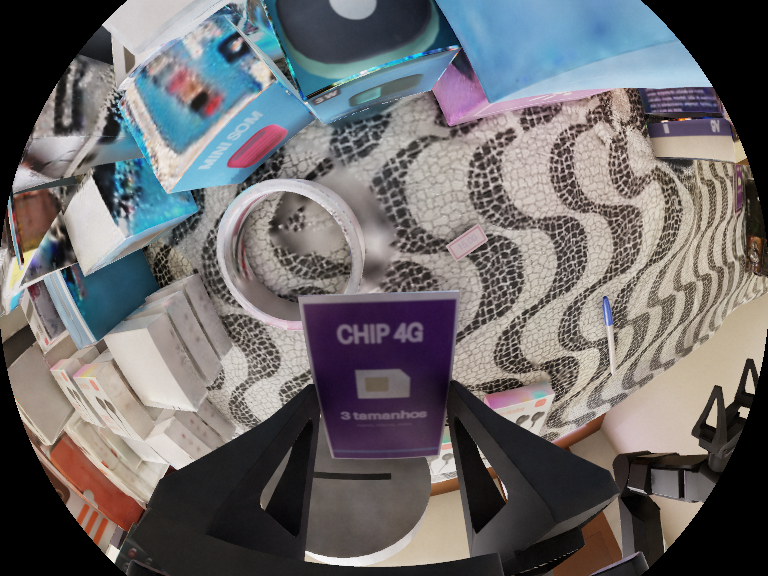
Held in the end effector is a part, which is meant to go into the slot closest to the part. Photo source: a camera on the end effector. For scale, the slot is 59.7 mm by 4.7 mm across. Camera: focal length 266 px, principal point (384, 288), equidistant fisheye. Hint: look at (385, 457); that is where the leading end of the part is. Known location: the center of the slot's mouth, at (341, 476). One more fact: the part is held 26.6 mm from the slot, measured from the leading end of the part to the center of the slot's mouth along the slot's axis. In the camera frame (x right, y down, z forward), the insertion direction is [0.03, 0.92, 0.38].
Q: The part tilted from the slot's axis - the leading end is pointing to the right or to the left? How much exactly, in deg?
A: Left, 1 degree

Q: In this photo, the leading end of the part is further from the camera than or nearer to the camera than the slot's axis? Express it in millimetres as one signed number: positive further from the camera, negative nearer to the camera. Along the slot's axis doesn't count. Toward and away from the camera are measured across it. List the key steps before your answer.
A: Leading end at (385, 457), slot at (341, 476)
Gap along the axis ≈ 26.6 mm
Pushed straight in, it lands at (387, 478)
Its miss has a component of 9.8 px nearer to the camera
Scale that way ≈ 1.38 px/mm
Offset = 9.8 / 1.38 = 7.1 mm
Answer: -7.1

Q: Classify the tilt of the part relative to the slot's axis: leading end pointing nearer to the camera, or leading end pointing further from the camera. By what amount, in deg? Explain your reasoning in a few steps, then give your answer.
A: Leading end at (385, 457)
50 mm back along its center line: (382, 388)
If it were straight, that would be at (382, 394)
The difference has a component of 6.2 px further from the camera
At about 1.72 px/mm, that's 6.2 / 1.72 = 3.6 mm
Its tail end leans asin(3.6 / 50) = 4° that way, so its leading end points nearer to the camera
Answer: Nearer, 4 degrees

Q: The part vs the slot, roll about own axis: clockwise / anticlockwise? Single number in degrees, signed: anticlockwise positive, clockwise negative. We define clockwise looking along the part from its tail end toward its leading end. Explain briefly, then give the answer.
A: Across its leading end, its midline runs from (332, 457) to (438, 454)
Matched to the slot, that would run from (332, 457) to (438, 453)
So it's rolled about 0°
Answer: 0

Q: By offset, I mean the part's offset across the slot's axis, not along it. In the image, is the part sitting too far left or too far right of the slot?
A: Right

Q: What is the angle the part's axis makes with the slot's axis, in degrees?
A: 4 degrees
